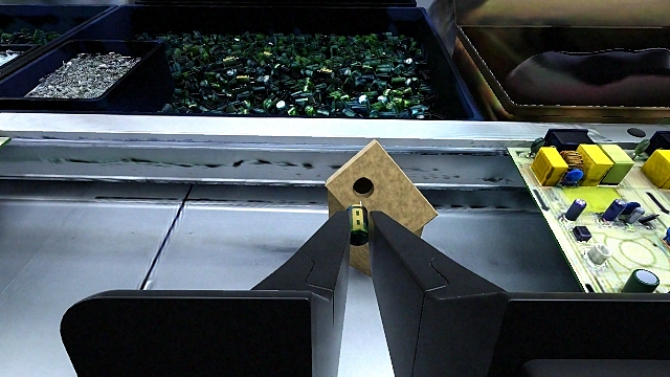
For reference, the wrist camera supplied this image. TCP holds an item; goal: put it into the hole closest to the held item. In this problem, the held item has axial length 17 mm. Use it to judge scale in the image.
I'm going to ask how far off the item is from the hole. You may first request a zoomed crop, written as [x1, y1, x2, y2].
[300, 140, 410, 250]
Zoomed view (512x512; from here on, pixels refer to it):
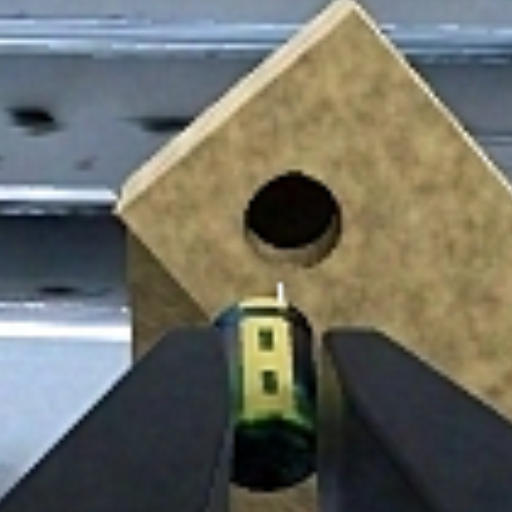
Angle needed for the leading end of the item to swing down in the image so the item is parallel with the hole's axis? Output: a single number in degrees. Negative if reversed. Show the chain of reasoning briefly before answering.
Leading end at (258, 301)
10 mm back along its center line: (263, 386)
If it were straight, that would be at (261, 334)
The difference has a component of 55.8 px down in the image
At about 12.68 px/mm, that's 55.8 / 12.68 = 4.4 mm
Its tail end leans asin(4.4 / 10) = 26° that way, so its leading end points up in the image
=> 26
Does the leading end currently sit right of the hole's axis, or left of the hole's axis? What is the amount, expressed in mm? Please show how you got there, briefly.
Leading end at (258, 301), hole at (293, 222)
Gap along the axis ≈ 30.8 mm
Pushed straight in, it lands at (253, 224)
Its miss has a component of 39.8 px left
Scale that way ≈ 9.93 px/mm
Offset = 39.8 / 9.93 = 4.0 mm
=> left, 4.0 mm
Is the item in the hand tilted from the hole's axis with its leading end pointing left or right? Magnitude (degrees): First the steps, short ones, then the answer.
Leading end at (258, 301)
10 mm back along its center line: (263, 386)
If it were straight, that would be at (261, 334)
The difference has a component of 3.7 px right
At about 13.22 px/mm, that's 3.7 / 13.22 = 0.3 mm
Its tail end leans asin(0.3 / 10) = 2° that way, so its leading end points left
=> left, 2 degrees
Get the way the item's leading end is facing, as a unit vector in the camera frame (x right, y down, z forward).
[0.01, -0.61, 0.79]
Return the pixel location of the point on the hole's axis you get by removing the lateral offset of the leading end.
(308, 298)
